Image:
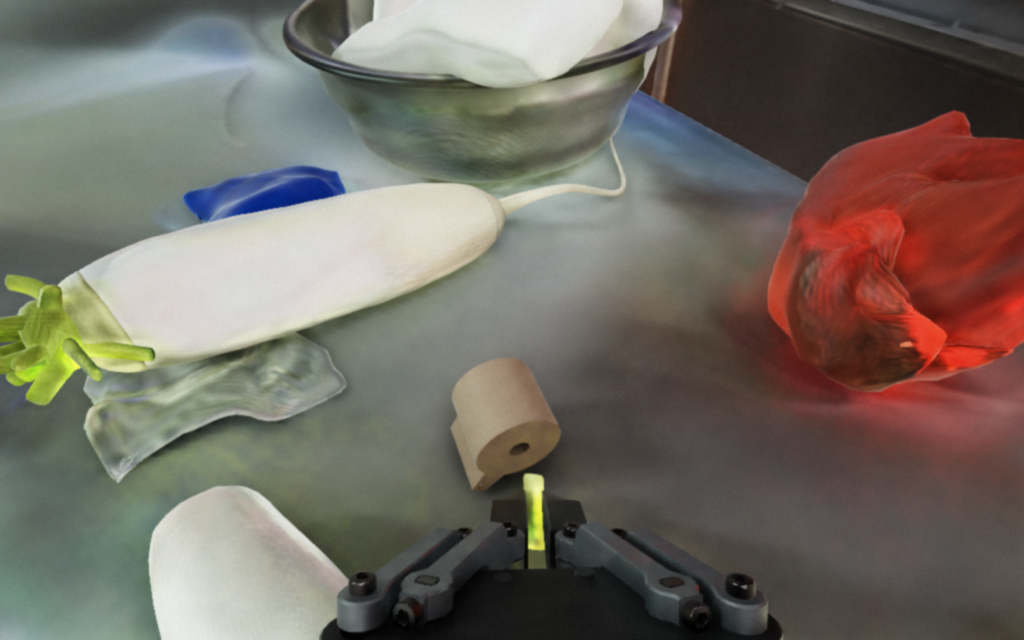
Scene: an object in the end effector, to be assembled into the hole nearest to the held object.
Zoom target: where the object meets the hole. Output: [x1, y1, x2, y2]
[440, 380, 640, 580]
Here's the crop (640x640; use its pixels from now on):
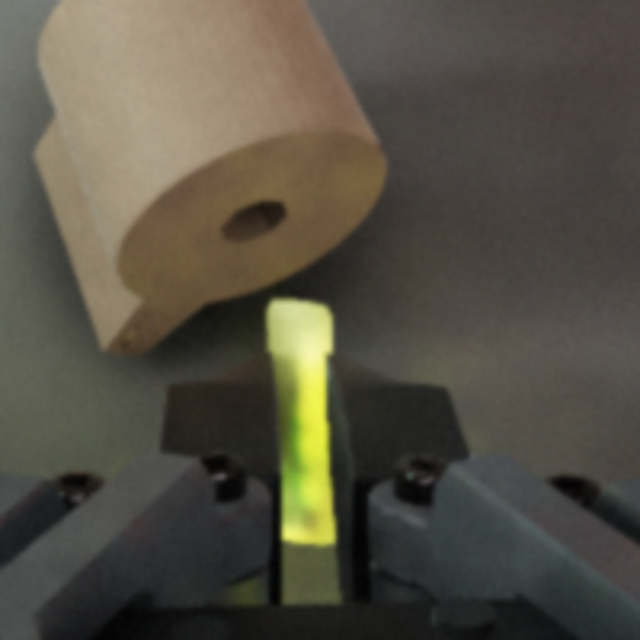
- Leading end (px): [297, 299]
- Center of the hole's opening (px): [254, 221]
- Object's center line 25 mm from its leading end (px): [301, 502]
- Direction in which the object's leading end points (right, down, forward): [0.00, -0.87, 0.49]
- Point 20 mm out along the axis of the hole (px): [309, 345]

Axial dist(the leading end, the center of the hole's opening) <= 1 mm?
No
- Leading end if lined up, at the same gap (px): [298, 321]
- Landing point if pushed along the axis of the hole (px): [252, 198]

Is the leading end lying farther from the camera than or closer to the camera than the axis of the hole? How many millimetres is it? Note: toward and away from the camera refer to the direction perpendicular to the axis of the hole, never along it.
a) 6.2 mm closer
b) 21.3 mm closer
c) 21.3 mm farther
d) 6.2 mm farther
a

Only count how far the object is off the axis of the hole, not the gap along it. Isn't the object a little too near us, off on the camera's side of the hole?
Yes

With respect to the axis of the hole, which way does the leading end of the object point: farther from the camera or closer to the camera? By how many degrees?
Closer, 10.8°

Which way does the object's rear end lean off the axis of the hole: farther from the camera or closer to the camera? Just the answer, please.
Farther
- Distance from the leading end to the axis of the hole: 6.3 mm
